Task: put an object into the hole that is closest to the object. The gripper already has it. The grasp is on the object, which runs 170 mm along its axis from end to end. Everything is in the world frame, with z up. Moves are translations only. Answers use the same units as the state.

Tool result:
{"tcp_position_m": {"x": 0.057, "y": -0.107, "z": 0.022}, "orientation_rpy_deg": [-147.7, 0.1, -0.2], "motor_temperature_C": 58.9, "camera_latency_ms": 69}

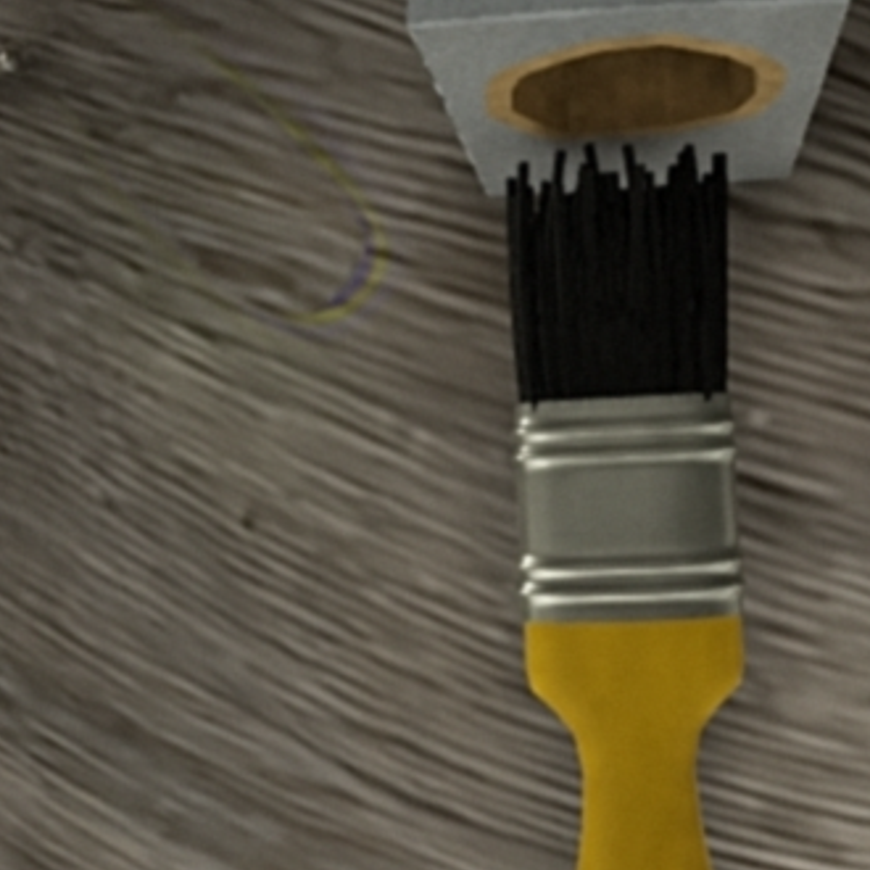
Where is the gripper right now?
{"x": 0.057, "y": -0.107, "z": 0.022}
